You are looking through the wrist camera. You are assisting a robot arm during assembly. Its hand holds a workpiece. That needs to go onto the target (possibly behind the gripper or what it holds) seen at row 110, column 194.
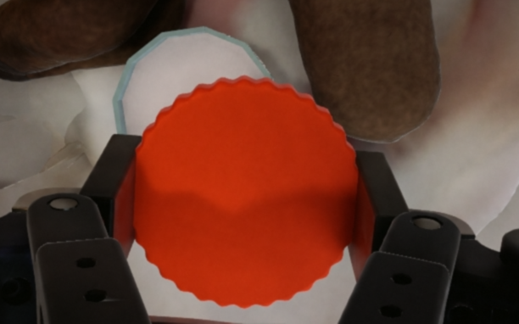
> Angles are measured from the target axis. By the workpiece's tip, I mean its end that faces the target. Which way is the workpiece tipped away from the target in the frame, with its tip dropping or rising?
rising

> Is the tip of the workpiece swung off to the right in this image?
No.

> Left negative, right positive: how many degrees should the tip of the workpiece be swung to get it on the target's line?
4.2°

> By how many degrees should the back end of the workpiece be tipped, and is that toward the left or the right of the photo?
4.2°, toward the left.

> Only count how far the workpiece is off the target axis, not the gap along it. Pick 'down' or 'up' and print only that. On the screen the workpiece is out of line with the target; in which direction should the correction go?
up

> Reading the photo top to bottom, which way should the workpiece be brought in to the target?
Toward the top

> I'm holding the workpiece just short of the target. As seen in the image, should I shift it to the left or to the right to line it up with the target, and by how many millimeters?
To the left, 16.8 mm

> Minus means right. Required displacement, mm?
16.8 mm

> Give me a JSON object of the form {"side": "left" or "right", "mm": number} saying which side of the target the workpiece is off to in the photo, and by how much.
{"side": "right", "mm": 16.8}
